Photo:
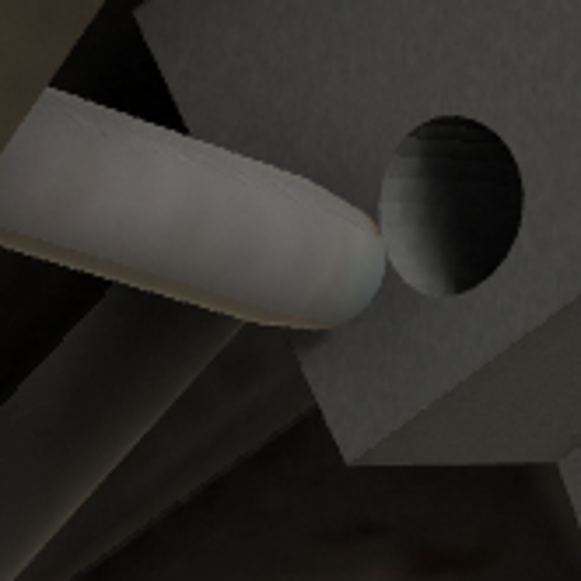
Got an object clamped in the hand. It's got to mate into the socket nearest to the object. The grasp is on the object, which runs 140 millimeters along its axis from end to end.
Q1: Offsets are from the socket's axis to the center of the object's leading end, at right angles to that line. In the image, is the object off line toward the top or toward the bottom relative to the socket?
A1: Toward the bottom

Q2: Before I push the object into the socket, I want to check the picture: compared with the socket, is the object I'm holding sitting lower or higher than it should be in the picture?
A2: lower

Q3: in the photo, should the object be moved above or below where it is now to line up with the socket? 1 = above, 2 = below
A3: 1

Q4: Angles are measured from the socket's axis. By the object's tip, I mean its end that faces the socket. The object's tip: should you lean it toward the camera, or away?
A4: toward

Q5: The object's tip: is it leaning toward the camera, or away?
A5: away

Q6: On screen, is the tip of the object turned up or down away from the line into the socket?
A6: down

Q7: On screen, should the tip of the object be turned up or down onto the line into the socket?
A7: up

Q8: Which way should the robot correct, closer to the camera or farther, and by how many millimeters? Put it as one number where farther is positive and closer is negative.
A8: -11.0 mm
